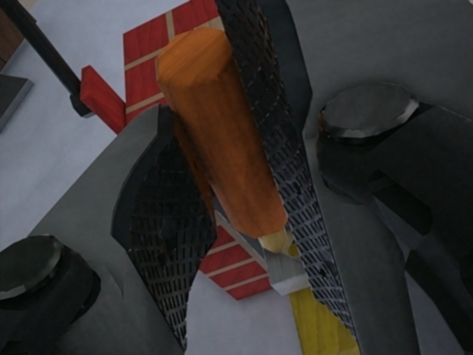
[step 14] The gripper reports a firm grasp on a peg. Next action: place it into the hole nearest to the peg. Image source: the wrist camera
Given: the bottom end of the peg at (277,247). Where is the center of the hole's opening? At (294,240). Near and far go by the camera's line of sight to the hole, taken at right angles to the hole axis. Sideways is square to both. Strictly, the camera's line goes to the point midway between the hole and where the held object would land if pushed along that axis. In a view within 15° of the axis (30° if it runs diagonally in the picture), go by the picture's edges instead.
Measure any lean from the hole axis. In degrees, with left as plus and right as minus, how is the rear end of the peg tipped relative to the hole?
-9°
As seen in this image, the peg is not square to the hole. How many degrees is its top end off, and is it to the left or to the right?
9 degrees, to the right
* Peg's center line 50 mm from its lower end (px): (212,94)
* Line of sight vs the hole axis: 31 degrees
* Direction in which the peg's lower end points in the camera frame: [0.27, 0.59, 0.76]
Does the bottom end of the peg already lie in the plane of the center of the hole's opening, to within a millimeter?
Yes
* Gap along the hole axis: 1 mm
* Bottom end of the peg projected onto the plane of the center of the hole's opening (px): (278,248)
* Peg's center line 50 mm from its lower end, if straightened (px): (168,122)
